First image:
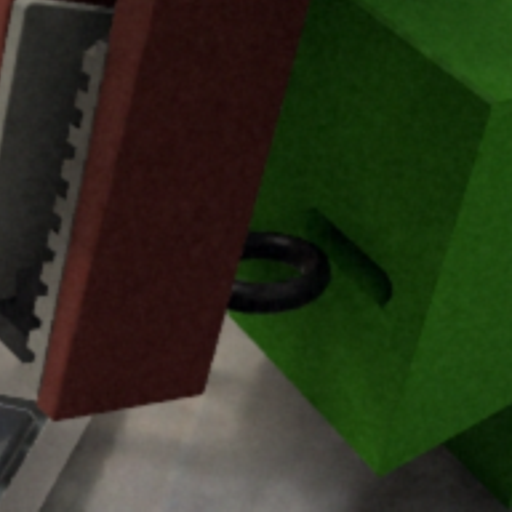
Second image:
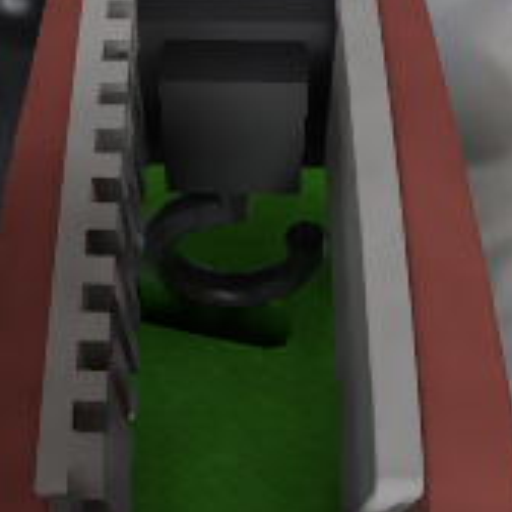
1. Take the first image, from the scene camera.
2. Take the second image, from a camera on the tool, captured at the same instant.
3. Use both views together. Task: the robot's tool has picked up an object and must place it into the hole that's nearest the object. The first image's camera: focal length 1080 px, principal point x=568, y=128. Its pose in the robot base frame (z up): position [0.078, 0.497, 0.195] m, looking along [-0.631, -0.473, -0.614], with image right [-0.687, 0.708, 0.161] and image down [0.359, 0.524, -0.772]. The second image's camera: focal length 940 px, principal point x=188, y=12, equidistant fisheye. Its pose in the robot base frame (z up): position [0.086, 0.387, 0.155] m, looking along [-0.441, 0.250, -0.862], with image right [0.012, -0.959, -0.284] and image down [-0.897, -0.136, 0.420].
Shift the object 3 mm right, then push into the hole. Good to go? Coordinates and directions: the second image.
No. That move goes the wrong way. Tilt the object's rear end 2° farther from the camera, pivoting on its leading end. Turn it 13° clockwise, as seen from its rear end. Shift the object 3 mm left. Then slide it straight in.
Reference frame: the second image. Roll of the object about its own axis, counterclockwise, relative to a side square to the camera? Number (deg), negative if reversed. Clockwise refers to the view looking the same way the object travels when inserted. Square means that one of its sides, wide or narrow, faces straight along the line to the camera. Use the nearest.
-1
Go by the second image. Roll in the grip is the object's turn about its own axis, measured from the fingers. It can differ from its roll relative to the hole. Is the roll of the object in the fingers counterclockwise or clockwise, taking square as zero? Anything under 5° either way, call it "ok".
ok
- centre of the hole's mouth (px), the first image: x=346, y=256
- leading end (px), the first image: x=319, y=253
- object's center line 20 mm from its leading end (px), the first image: x=197, y=288
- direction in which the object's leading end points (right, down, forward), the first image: [0.65, -0.15, 0.75]
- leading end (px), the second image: x=232, y=301
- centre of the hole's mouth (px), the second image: x=205, y=314
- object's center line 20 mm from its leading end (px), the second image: x=233, y=192
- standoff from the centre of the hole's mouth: 3 mm
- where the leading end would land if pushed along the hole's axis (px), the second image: x=232, y=313
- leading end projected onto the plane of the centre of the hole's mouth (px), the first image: x=333, y=248
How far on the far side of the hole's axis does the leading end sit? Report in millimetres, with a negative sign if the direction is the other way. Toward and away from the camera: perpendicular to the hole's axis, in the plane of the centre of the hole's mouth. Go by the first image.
+3
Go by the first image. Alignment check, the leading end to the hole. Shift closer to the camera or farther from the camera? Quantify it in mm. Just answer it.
3 mm closer
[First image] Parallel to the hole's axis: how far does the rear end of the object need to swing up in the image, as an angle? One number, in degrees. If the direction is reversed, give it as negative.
-2
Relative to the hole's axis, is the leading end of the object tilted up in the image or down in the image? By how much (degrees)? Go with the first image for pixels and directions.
2° down
